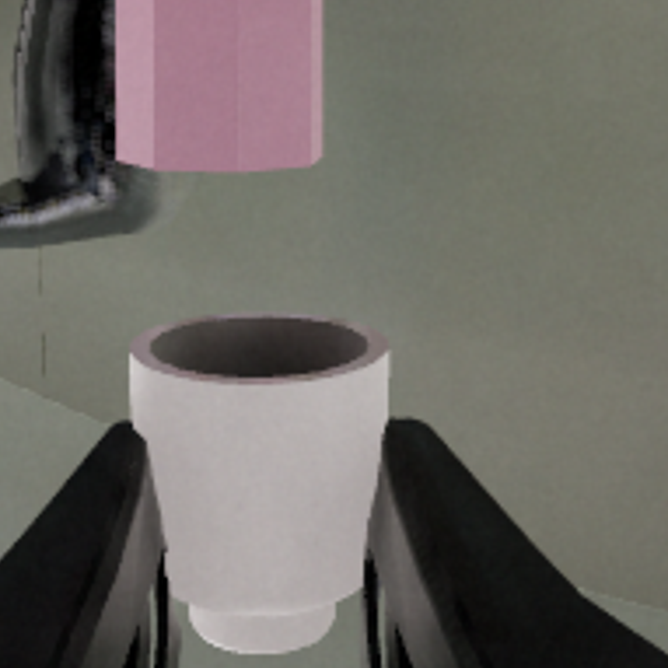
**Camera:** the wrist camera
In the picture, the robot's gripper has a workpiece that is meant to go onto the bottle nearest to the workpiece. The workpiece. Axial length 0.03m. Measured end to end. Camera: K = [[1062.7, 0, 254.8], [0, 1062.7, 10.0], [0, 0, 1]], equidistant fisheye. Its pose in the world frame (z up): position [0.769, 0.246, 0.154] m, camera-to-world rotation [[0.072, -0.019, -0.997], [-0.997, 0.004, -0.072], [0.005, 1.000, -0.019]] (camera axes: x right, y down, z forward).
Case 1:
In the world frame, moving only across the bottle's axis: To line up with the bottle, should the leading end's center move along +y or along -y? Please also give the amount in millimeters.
+y, 3.2 mm
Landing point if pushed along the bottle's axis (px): (258, 159)
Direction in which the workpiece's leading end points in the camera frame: [-0.01, -1.00, 0.03]
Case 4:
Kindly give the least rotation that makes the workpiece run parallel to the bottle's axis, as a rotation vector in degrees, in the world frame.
[0, -1, 0]
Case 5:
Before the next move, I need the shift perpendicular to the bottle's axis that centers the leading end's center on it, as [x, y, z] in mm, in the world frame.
[-0.6, 3.2, 0.0]
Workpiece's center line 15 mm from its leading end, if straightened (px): (259, 492)
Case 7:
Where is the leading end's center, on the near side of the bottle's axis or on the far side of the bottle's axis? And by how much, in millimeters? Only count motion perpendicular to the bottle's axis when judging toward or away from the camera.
Unclear from this view: somewhere between 7.0 mm to the near side and 4.0 mm to the far side. I'd look again from closer, or from another side.
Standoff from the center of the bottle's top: 17.1 mm
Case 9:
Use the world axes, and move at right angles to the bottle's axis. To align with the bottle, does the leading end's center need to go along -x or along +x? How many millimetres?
Unclear from this view: somewhere between 7.0 mm -x and 4.0 mm +x. I'd look again from closer, or from another side.
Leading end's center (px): (258, 344)
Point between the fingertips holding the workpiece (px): (259, 479)
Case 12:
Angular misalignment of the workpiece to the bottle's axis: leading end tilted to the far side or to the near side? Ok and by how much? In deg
Far side, 1 degree
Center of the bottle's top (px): (221, 159)
